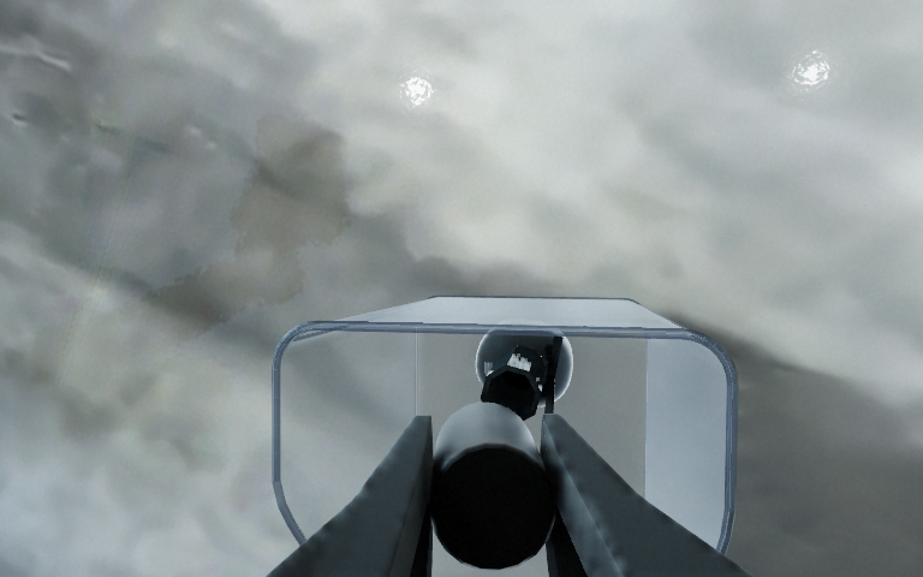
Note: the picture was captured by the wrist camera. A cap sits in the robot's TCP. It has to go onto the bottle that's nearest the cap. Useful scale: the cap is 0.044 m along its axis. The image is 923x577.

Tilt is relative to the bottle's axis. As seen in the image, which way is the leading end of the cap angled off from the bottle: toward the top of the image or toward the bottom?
bottom
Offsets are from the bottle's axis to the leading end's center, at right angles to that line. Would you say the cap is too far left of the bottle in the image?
Yes
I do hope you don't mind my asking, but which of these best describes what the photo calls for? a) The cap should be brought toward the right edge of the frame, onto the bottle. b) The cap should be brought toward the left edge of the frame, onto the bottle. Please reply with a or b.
a
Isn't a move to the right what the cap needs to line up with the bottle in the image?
Yes
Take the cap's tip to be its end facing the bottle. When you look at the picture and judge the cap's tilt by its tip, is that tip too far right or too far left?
The tip is too far left.
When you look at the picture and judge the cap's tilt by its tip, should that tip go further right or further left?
The tip should go further right.
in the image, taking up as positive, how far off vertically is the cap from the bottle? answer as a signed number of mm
-5.5 mm
